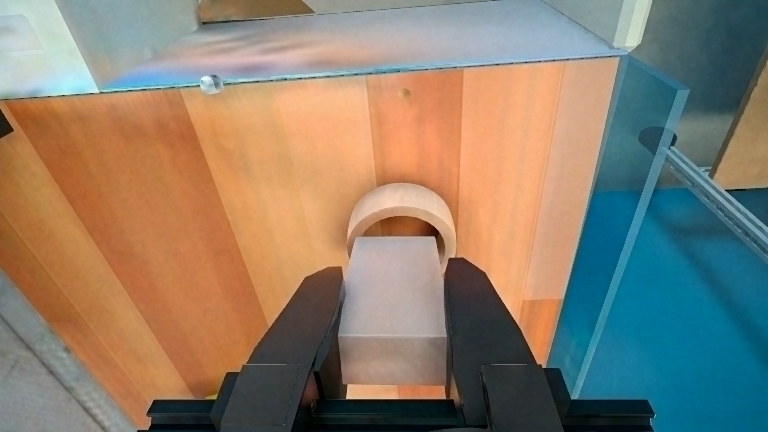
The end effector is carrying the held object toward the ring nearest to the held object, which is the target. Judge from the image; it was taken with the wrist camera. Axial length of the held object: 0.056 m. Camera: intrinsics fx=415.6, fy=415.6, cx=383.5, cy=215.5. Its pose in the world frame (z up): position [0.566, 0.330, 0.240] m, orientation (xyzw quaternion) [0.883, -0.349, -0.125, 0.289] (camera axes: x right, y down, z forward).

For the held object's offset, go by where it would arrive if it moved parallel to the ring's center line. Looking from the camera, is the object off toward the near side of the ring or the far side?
Far side
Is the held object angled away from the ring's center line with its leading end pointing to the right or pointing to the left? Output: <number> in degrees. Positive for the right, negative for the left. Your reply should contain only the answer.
0.8
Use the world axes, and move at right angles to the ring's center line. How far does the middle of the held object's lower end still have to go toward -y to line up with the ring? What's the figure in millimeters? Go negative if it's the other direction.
-3.7
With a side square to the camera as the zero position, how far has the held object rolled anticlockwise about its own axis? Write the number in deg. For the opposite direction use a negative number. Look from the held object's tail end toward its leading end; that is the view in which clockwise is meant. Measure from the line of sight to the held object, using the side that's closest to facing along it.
2.1
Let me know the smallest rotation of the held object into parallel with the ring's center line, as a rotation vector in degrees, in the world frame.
[12, -10, 0]
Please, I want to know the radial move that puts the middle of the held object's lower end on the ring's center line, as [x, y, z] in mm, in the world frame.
[6.3, 3.7, 0.0]
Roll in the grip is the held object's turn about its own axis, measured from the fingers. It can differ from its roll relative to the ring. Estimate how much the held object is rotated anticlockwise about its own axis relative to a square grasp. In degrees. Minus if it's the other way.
-1.4
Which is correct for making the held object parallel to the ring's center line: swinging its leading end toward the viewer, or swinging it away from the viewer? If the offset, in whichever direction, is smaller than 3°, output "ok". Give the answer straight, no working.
toward
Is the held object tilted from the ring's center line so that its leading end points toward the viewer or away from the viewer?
away
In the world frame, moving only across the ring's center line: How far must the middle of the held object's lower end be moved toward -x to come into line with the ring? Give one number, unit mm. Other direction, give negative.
-6.3
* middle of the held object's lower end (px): [395, 273]
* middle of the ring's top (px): [401, 250]
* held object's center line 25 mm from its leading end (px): [394, 312]
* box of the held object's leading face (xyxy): [355, 235, 435, 307]
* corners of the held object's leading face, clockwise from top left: [355, 235], [435, 235], [433, 307], [359, 307]
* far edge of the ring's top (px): [401, 289]
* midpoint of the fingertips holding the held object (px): [393, 282]
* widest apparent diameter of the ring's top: 110 px
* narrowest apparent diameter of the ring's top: 83 px
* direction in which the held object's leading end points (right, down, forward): [0.04, -0.36, 0.93]
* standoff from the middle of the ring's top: 4.3 mm
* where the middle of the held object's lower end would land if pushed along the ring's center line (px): [395, 264]
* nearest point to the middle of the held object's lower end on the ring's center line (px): [401, 258]
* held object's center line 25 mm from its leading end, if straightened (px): [395, 328]
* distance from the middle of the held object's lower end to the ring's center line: 7.2 mm
